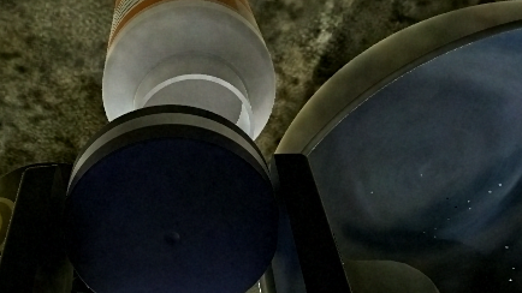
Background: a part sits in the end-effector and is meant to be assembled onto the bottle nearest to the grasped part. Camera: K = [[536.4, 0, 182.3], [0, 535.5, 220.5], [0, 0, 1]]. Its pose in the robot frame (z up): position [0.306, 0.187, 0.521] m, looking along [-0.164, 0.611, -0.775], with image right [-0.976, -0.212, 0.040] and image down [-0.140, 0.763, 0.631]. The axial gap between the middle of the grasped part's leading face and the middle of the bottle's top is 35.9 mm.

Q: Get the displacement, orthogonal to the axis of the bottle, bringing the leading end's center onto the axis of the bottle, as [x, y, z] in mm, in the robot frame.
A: [-7.6, 3.8, 0.0]
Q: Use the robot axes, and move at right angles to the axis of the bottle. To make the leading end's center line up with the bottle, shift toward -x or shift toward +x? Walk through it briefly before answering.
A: Move to the right ≈ 6.2 mm, along [-0.96, -0.27, 0.00]
Move further from the camera ≈ 5.8 mm, along [-0.27, 0.96, 0.00]
x: 6.2 × -0.96 + 5.8 × -0.27 = -7.5 mm
=> -x
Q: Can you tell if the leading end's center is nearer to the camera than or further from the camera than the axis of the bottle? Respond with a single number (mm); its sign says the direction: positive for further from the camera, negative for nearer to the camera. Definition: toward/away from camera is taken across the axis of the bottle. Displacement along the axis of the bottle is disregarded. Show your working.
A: Leading end at (170, 199), bottle at (193, 132)
Gap along the axis ≈ 35.9 mm
Pushed straight on, it lands at (167, 114)
Its miss has a component of 20.1 px nearer to the camera
Scale that way ≈ 3.49 px/mm
Offset = 20.1 / 3.49 = 5.8 mm
=> -5.8
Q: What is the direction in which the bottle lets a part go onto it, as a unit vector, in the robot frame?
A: [0.00, 0.00, -1.00]
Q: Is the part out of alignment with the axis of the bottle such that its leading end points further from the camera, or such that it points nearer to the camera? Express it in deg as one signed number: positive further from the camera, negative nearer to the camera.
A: 6
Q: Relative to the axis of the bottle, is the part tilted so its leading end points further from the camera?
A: Yes
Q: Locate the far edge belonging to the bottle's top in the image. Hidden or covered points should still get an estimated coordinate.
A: (196, 182)
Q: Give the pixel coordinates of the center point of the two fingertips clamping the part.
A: (171, 196)
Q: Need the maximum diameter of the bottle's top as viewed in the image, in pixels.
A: 124 px
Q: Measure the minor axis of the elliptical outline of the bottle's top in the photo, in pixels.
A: 108 px
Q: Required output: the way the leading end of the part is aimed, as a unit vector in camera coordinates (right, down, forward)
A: [-0.04, -0.54, 0.84]
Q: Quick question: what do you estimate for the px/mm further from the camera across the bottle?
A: 3.4
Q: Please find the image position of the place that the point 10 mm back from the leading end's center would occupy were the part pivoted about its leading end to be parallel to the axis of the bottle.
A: (171, 232)
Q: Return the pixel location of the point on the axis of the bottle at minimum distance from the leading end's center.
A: (203, 219)
